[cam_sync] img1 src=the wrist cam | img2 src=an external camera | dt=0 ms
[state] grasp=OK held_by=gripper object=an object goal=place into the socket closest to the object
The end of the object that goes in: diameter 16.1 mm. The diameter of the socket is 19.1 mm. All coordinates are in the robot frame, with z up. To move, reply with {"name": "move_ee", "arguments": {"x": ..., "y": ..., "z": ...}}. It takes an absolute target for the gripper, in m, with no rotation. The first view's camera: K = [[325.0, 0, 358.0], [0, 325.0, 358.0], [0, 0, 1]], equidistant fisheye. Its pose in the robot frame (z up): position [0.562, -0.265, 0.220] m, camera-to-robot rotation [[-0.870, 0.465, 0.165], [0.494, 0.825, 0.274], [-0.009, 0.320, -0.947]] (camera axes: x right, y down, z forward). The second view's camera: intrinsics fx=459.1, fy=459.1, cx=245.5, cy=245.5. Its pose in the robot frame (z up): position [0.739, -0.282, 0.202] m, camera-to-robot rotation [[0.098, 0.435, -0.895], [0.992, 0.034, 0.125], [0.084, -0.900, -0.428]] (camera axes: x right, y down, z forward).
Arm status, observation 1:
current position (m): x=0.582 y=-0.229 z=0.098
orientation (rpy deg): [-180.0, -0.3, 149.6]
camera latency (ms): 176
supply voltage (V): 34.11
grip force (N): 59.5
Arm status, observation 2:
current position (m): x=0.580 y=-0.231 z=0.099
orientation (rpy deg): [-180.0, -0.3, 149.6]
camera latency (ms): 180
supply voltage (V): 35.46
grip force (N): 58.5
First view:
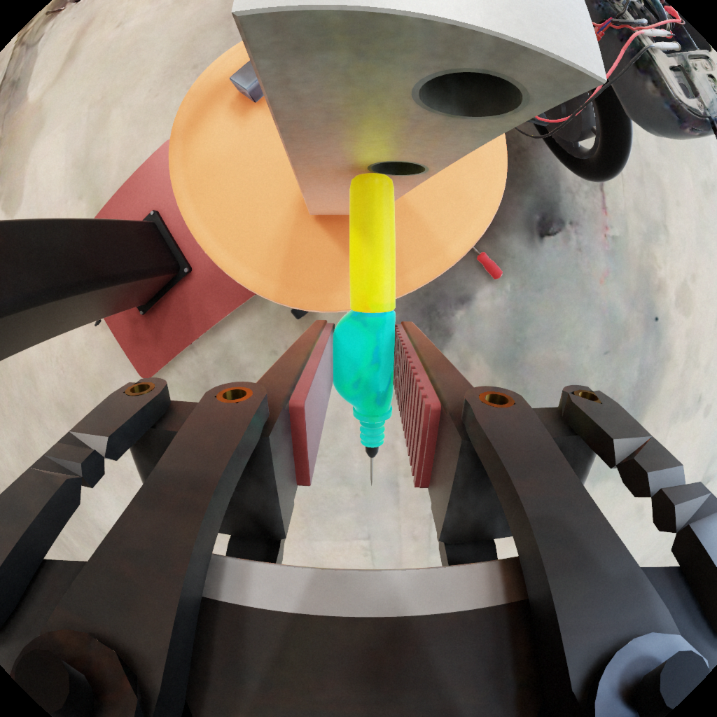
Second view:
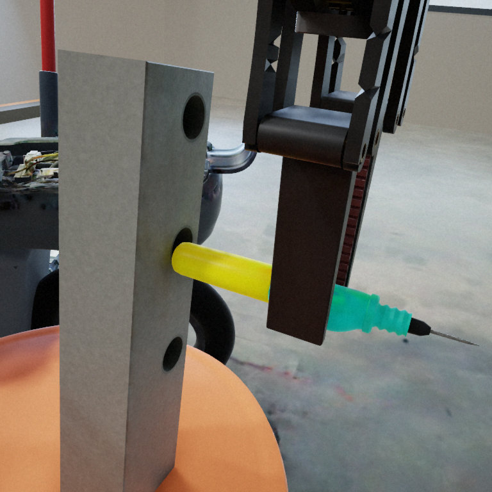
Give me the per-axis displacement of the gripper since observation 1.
x=-0.002 y=-0.002 z=0.001
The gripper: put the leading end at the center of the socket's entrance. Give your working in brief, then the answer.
Now at x=0.580 y=-0.231 z=0.099
Move by x=-0.009 y=0.003 z=0.000
x: 0.580 - 0.009 = 0.571
y: -0.231 + 0.003 = -0.228
z: 0.099 + 0.000 = 0.099
Final answer: {"name": "move_ee", "arguments": {"x": 0.571, "y": -0.228, "z": 0.099}}
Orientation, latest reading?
[-180.0, -0.3, 149.6]
